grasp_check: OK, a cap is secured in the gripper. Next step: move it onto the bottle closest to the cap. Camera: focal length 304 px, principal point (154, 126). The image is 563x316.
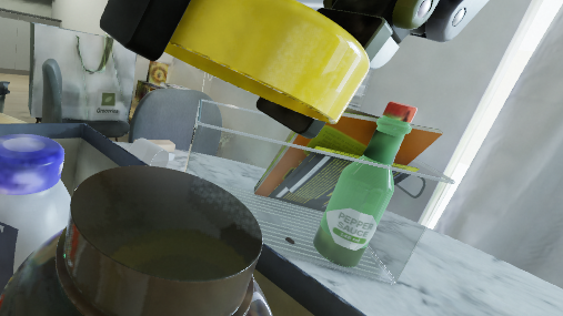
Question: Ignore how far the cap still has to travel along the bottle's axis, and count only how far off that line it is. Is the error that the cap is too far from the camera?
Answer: Yes
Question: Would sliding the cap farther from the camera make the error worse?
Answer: Yes
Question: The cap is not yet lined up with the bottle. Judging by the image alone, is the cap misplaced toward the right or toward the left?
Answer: Toward the right
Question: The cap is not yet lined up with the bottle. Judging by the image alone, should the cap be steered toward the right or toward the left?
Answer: Toward the left
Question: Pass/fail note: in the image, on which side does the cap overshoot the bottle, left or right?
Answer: Right
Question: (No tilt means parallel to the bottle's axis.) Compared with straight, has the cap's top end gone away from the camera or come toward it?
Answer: Away
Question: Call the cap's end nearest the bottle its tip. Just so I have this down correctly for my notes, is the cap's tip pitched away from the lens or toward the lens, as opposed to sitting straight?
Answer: Toward
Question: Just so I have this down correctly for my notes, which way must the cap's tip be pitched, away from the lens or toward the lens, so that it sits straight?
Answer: Away
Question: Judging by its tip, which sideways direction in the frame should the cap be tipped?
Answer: Right
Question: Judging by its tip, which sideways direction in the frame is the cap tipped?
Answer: Left
